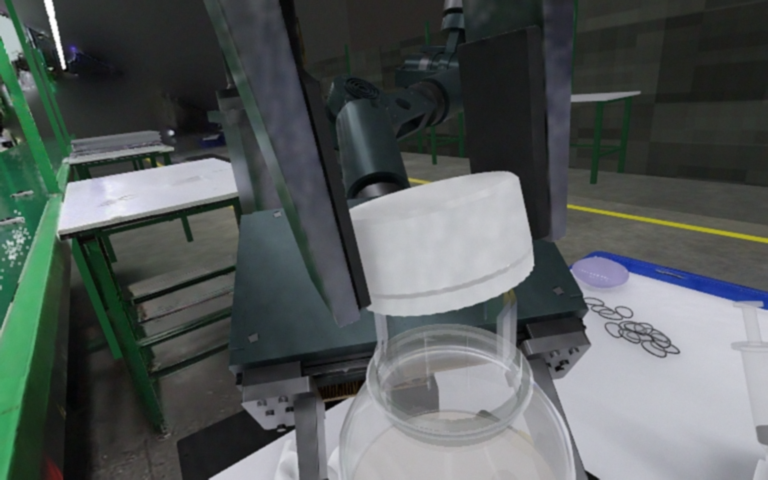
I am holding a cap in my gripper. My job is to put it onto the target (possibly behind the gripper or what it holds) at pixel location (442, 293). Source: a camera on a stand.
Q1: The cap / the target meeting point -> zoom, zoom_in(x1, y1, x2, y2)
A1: zoom_in(340, 150, 590, 400)
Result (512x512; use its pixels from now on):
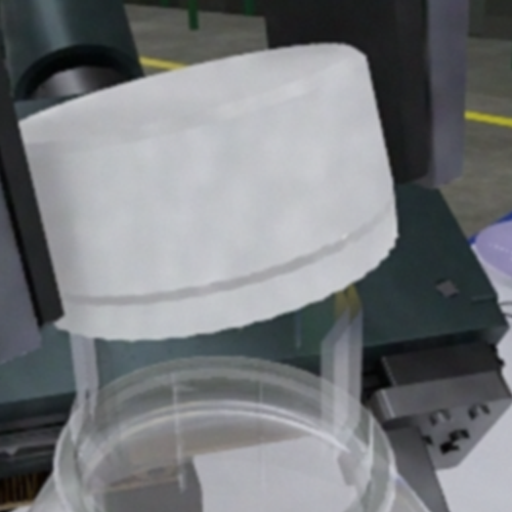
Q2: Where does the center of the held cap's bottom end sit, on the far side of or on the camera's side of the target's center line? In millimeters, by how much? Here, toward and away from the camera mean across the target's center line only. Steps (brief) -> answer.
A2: Lower end at (210, 257), target at (210, 293)
Gap along the axis ≈ 6.8 mm
Pushed straight on, it lands at (213, 313)
Its miss has a component of 19.6 px towards the camera
Scale that way ≈ 4.41 px/mm
Offset = 19.6 / 4.41 = 4.4 mm
Answer: Camera's side, 4.4 mm
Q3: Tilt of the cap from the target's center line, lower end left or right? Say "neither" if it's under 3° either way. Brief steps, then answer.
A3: Lower end at (210, 257)
10 mm back along its center line: (188, 168)
If it were straight, that would be at (206, 169)
The difference has a component of 17.1 px left
At about 9.74 px/mm, that's 17.1 / 9.74 = 1.8 mm
Its upper end leans asin(1.8 / 10) = 10° that way, so its lower end points right
Answer: Right
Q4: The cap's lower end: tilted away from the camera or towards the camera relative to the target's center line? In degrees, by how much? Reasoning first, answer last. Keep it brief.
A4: If it were straight, the cap would be seen about 64° from end-on
It's seen about 71° from end-on
Its upper end leans 71 - 64 = 7° away from the camera, so its lower end points towards the camera
Answer: Towards, 7°
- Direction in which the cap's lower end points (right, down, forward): [0.26, 0.94, 0.21]
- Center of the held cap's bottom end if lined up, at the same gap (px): (207, 239)
